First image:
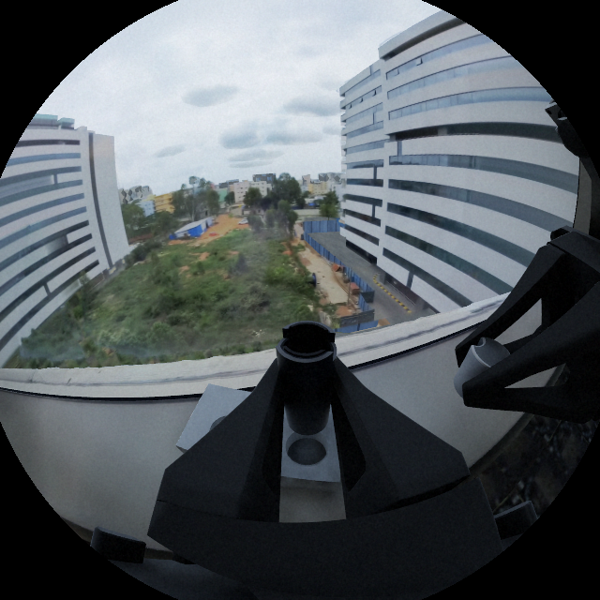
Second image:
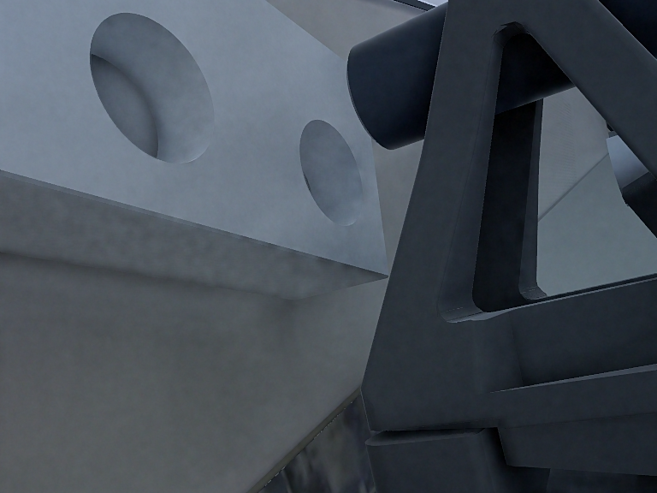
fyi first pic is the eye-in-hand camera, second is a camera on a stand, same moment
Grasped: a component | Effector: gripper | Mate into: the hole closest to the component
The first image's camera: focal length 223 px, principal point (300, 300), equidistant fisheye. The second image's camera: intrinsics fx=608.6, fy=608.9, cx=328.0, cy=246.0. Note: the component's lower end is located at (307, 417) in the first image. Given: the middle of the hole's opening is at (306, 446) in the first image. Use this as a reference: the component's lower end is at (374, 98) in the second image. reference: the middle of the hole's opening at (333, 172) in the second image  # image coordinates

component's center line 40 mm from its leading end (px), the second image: (563, 21)
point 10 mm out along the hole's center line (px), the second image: (371, 158)
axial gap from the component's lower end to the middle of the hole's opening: 13.3 mm
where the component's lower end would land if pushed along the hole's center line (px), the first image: (307, 427)
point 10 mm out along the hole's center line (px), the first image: (306, 439)
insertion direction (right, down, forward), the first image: [0.02, 0.86, 0.50]
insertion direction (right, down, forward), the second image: [-0.82, 0.23, 0.53]

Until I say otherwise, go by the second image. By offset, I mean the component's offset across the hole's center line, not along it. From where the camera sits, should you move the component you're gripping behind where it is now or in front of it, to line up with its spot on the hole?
In front

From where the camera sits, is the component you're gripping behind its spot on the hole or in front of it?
Behind
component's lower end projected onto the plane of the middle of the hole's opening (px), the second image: (324, 119)

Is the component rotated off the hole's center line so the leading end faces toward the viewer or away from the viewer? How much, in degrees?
away, 1 degree
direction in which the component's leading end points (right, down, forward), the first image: [0.03, 0.85, 0.52]
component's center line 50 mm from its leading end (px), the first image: (306, 358)
